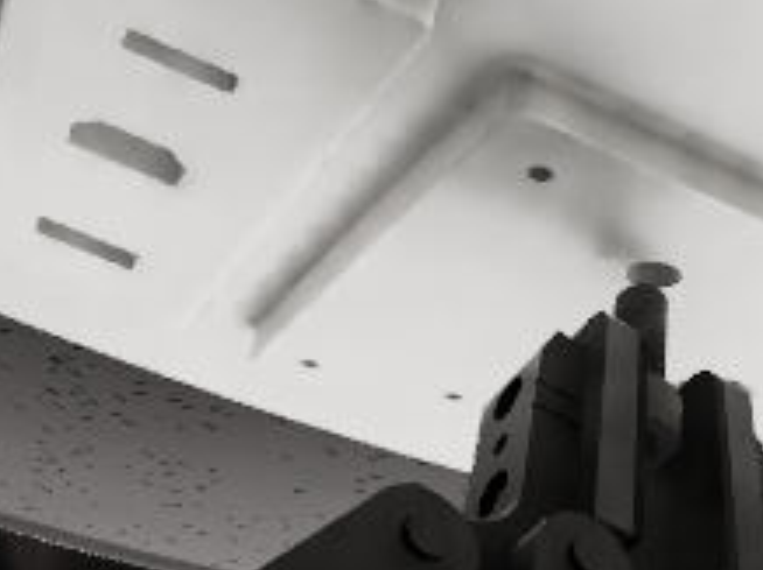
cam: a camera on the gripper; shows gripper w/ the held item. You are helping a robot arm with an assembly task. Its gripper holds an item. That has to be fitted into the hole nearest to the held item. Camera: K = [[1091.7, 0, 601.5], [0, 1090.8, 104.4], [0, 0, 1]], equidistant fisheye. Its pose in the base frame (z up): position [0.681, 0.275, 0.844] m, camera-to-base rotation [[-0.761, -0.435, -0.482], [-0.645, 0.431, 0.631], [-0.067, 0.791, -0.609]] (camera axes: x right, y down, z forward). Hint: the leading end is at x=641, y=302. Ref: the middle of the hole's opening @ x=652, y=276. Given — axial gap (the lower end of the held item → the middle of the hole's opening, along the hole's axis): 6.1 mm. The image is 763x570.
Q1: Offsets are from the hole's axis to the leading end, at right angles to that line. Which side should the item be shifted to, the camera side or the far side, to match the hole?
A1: The far side, 2.7 mm.
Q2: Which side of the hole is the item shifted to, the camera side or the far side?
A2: The camera side, 2.7 mm.
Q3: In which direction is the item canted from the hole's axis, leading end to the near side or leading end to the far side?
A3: far side
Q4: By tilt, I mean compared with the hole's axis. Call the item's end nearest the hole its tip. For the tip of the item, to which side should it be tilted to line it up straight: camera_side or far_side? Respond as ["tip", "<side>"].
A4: ["tip", "camera_side"]
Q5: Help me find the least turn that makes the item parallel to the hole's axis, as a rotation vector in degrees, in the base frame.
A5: [-15, -13, 0]
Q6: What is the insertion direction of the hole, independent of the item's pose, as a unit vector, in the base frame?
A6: [0.00, 0.00, -1.00]
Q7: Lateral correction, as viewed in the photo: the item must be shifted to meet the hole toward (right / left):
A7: Right
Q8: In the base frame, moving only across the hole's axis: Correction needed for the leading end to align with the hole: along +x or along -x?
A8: -x
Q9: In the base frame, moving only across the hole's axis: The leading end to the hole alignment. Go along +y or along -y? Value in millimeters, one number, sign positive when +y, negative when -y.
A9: 1.0
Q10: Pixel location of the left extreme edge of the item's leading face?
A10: x=614, y=300
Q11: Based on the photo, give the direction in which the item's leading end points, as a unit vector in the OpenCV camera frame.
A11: [0.07, -0.54, 0.84]
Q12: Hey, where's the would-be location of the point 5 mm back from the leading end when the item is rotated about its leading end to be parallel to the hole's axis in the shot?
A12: x=639, y=331
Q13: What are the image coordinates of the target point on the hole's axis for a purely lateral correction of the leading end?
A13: x=651, y=310
